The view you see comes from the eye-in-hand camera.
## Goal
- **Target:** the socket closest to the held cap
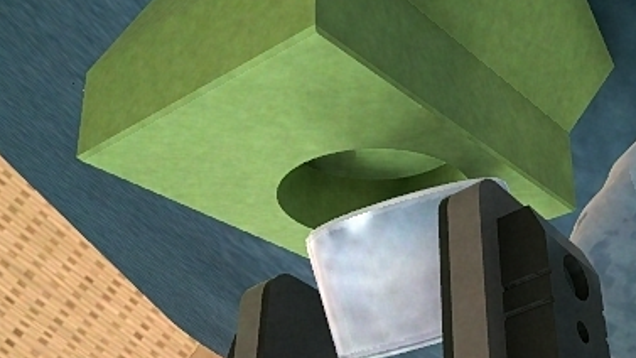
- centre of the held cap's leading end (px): (404, 207)
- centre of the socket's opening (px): (375, 198)
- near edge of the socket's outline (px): (372, 148)
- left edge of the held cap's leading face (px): (304, 235)
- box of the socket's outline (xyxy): [276, 148, 472, 239]
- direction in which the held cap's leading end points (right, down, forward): [-0.28, -0.96, 0.02]
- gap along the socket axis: 8.7 mm
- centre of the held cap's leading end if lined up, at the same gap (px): (375, 243)
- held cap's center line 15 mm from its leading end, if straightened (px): (406, 295)
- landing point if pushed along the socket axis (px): (403, 158)

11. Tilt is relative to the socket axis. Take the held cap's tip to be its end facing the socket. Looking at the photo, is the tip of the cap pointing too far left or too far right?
It's pointing too far left.

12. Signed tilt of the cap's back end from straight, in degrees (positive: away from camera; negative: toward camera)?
+20°

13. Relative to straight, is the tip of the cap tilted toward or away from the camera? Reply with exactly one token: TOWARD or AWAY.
TOWARD

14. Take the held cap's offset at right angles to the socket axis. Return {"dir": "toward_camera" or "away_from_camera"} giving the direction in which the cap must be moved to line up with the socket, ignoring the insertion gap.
{"dir": "away_from_camera"}

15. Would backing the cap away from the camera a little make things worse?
No
